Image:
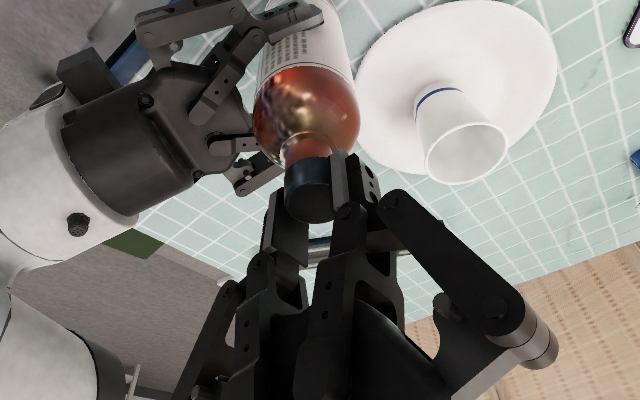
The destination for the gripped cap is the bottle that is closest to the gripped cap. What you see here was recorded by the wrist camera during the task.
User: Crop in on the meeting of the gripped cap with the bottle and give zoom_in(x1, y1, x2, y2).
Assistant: zoom_in(250, 120, 370, 240)
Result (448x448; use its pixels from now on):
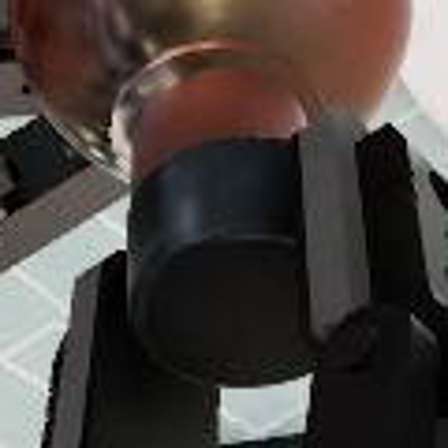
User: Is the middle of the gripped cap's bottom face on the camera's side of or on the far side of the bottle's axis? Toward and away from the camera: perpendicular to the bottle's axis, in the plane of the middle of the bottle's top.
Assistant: camera's side
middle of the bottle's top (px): x=223, y=207
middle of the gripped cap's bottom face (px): x=244, y=223
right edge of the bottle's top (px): x=317, y=201
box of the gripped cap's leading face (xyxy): [126, 134, 361, 302]
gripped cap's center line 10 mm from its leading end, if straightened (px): x=248, y=279
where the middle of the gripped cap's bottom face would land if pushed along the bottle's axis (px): x=241, y=189
